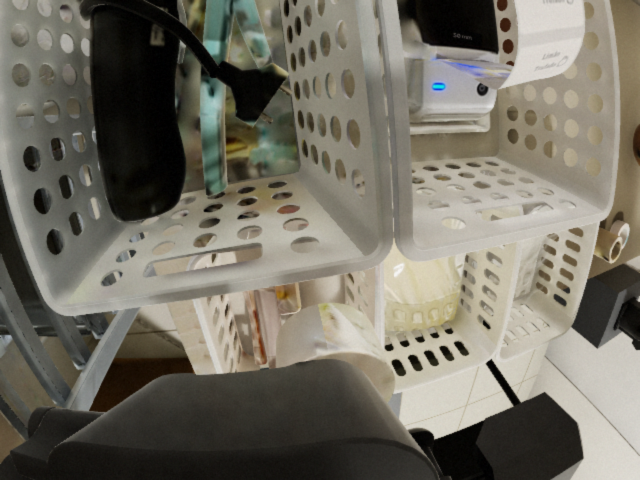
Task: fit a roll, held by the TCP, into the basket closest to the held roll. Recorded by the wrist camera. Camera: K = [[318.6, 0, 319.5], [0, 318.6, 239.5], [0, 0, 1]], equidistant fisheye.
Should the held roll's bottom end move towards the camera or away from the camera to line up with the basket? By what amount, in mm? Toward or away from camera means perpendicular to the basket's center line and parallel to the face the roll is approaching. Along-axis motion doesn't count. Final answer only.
Away, 19 mm
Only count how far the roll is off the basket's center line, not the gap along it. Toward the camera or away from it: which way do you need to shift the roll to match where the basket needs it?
Away
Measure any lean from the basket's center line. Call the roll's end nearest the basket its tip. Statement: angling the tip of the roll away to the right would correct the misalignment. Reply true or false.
false
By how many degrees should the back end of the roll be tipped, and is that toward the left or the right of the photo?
2°, toward the right.
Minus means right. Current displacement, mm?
-19 mm
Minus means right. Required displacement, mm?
19 mm
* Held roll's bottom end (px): (326, 344)
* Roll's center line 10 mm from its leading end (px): (328, 355)
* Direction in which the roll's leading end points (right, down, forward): [-0.12, -0.35, 0.93]
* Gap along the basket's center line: 26 mm
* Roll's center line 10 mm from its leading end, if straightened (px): (329, 355)
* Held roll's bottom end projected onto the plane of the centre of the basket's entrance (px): (319, 320)
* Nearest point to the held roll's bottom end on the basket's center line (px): (300, 372)
